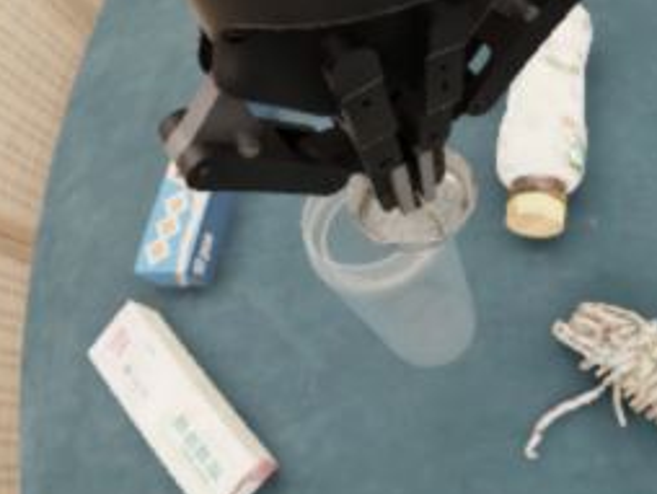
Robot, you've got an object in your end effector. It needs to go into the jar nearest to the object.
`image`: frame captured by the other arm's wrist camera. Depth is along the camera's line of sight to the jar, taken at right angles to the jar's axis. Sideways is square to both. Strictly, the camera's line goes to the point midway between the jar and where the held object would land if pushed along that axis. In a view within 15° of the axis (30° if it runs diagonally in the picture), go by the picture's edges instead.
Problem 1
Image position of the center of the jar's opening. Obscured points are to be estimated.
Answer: (363, 210)
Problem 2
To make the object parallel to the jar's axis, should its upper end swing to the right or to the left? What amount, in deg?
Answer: 5 deg left
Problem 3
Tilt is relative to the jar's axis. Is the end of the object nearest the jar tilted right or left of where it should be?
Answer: left
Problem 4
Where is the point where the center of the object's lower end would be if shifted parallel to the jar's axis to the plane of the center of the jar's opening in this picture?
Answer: (416, 212)
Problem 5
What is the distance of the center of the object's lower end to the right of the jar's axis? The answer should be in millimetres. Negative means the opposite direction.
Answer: +19.6
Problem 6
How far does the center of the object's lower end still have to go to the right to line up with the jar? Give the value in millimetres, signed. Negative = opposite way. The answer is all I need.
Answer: -19.6
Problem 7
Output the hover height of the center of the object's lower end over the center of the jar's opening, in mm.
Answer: 3.9
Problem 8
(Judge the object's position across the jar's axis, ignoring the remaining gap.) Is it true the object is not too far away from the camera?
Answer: Yes
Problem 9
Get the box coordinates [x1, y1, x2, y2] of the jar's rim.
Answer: [305, 161, 424, 263]
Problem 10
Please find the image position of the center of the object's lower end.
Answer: (414, 208)
